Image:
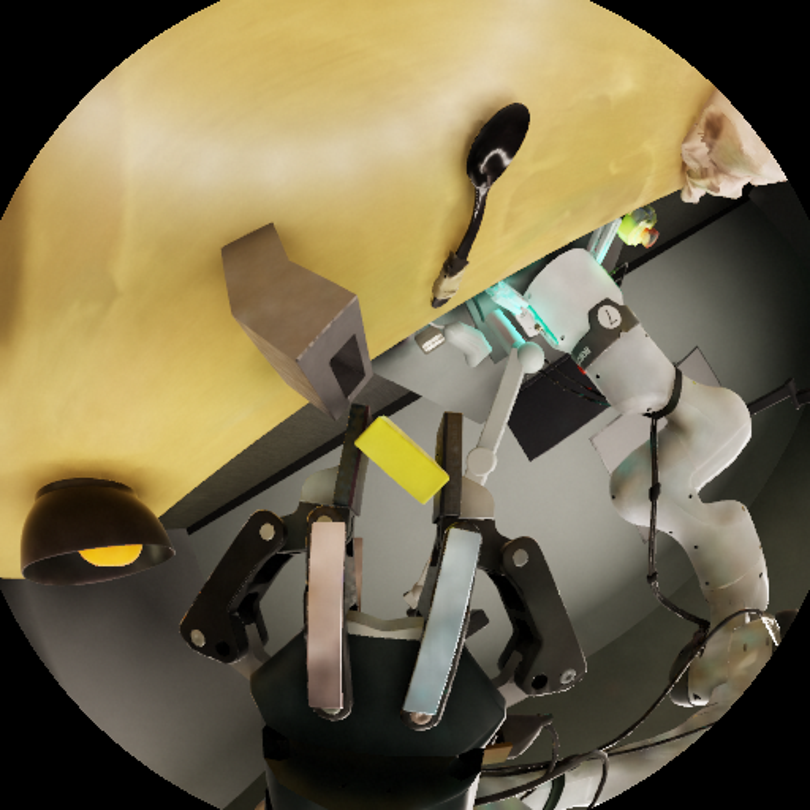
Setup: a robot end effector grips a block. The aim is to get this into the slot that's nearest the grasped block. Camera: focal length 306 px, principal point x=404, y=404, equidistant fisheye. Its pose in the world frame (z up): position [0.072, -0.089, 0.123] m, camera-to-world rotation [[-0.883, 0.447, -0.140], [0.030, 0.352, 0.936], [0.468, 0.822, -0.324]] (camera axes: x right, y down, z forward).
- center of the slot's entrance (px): x=349, y=369
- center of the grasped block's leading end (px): x=371, y=426
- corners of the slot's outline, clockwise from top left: x=355, y=332, x=365, y=375, x=346, y=399, x=328, y=362
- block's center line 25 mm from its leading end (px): x=424, y=475
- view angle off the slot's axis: 67 degrees
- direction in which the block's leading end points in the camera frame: [-0.73, -0.68, 0.05]
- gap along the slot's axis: 21 mm
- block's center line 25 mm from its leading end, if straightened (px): x=431, y=468
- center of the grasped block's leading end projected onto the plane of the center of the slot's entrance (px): x=325, y=394
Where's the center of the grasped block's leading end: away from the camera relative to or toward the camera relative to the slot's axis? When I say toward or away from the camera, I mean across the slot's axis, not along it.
toward
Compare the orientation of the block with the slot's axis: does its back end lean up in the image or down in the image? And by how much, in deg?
down, 9 degrees
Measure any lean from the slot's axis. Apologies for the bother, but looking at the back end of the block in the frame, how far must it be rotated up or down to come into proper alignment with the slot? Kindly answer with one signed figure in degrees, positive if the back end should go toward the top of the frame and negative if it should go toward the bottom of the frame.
+9°
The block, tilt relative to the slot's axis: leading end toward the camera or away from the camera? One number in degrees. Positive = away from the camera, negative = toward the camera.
-8
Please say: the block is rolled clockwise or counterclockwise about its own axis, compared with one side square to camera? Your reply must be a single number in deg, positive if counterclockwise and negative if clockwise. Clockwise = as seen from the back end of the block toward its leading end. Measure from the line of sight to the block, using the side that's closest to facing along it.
5
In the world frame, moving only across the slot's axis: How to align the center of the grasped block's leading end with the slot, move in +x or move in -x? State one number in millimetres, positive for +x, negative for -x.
-12
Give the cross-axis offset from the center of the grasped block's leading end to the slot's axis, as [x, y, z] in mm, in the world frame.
[-12.1, 3.1, -6.3]
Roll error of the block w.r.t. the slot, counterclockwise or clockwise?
counterclockwise
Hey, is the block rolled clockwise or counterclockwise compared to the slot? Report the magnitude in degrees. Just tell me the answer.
counterclockwise, 14 degrees
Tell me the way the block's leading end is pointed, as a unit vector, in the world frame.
[0.34, -0.21, -0.92]
